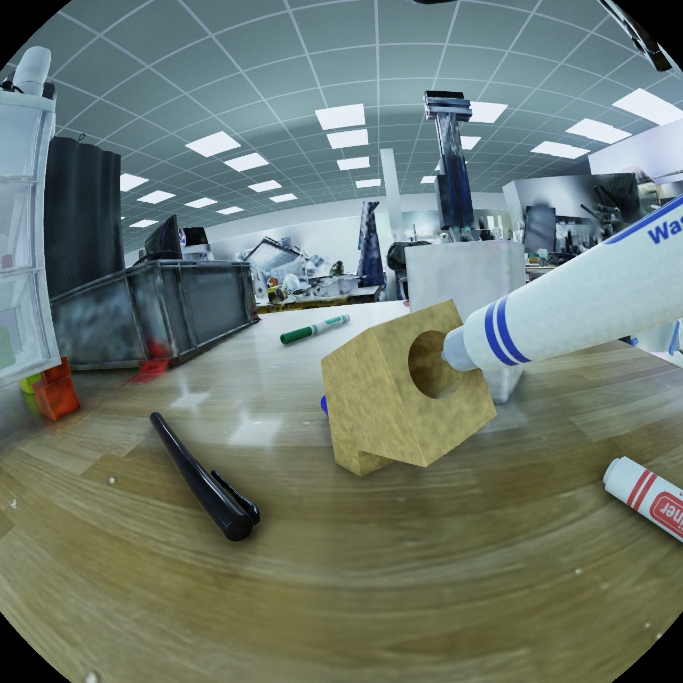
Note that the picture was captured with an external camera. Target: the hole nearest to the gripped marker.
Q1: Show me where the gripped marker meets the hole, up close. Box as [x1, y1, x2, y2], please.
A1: [320, 220, 610, 510]
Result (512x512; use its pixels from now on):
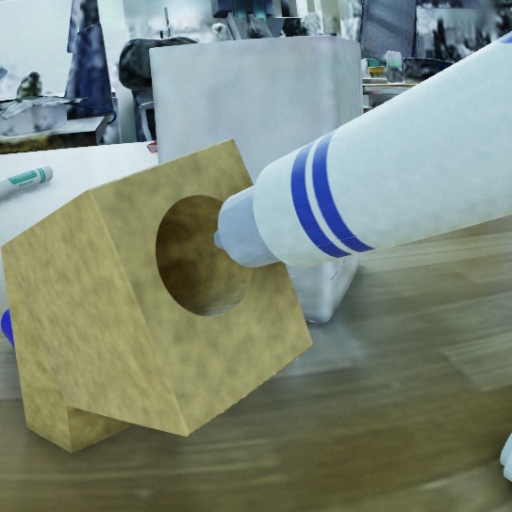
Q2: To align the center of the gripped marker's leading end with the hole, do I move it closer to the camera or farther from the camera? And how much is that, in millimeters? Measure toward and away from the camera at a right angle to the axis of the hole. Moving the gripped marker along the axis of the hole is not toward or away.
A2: closer, 1 mm
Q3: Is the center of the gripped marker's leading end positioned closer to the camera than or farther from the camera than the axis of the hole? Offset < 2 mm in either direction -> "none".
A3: none
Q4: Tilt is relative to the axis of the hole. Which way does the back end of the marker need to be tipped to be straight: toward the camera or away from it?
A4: The back end needs to be tipped away from the camera.
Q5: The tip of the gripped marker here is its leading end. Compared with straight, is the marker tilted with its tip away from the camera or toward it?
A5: It's tilted with its tip away from the camera.
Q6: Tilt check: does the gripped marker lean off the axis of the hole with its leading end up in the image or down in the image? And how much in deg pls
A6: down, 1°
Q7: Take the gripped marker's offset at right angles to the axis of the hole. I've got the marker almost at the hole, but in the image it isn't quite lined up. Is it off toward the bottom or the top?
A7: top
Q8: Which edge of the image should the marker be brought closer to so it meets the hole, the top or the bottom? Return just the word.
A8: bottom
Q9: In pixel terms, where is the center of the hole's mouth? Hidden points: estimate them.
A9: (207, 254)
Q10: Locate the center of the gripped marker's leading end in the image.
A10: (218, 240)
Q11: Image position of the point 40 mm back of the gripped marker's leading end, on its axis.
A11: (435, 157)
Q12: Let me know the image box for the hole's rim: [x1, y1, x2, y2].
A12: [155, 194, 253, 316]
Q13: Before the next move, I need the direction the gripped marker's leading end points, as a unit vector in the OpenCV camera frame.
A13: [-0.26, 0.24, 0.94]
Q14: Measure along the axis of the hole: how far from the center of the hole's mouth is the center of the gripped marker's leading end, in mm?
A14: 2 mm
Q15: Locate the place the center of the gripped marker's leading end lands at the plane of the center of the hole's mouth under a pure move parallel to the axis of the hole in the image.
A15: (210, 243)
